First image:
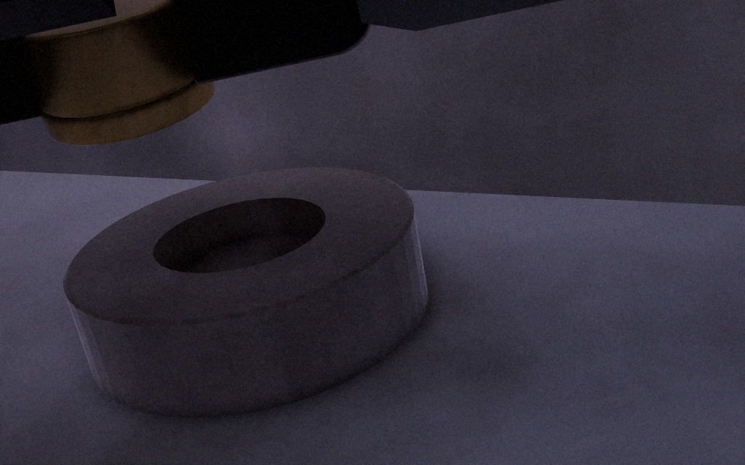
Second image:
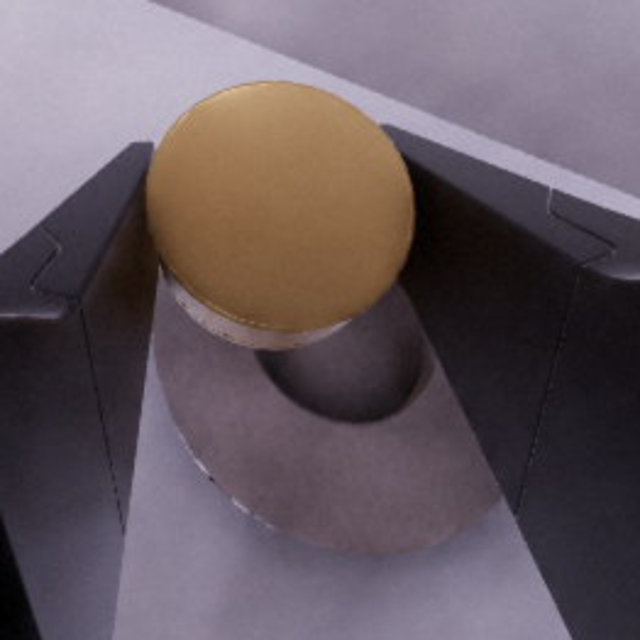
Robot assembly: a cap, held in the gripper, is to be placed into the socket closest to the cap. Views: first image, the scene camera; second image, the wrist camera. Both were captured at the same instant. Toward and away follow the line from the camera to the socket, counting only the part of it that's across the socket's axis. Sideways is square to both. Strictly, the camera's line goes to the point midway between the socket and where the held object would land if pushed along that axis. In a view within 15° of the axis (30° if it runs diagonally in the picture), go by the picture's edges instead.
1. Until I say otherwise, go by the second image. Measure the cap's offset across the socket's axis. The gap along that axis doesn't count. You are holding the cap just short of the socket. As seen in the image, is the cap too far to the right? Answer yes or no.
No
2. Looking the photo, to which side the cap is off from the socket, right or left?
Left
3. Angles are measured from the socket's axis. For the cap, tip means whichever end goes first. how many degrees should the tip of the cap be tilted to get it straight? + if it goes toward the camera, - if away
+5.7°
